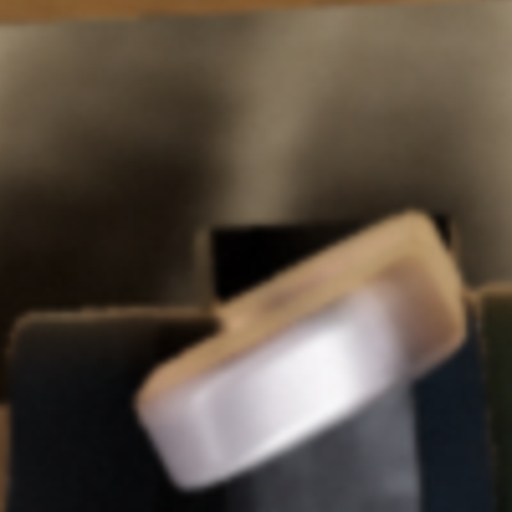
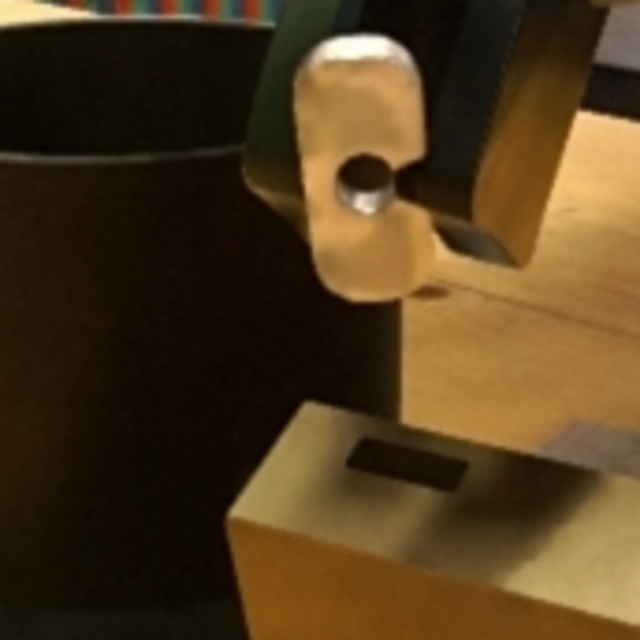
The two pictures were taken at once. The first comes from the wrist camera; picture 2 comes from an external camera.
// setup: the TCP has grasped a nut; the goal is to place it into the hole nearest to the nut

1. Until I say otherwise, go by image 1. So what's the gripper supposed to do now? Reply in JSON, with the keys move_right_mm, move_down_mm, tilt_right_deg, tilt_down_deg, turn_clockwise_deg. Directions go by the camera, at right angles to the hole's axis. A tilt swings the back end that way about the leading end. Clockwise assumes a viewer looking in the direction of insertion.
{"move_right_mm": -0.2, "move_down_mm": 0.4, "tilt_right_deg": 1, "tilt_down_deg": -1, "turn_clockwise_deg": 25}
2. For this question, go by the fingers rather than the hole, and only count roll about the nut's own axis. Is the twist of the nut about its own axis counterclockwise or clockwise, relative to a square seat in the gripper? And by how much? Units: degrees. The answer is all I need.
counterclockwise, 25 degrees
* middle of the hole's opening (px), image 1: [326, 273]
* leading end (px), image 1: [322, 302]
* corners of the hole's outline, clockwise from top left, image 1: [192, 229], [455, 214], [461, 317], [198, 332]
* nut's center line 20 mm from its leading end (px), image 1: [299, 369]
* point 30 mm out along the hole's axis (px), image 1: [313, 337]
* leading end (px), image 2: [378, 291]
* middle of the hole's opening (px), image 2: [406, 464]
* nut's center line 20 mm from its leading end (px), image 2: [356, 89]
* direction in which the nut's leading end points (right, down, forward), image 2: [0.12, 0.80, 0.59]
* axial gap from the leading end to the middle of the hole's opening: 20.2 mm
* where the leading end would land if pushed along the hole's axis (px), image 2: [403, 466]
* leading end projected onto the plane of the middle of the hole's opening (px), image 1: [330, 264]
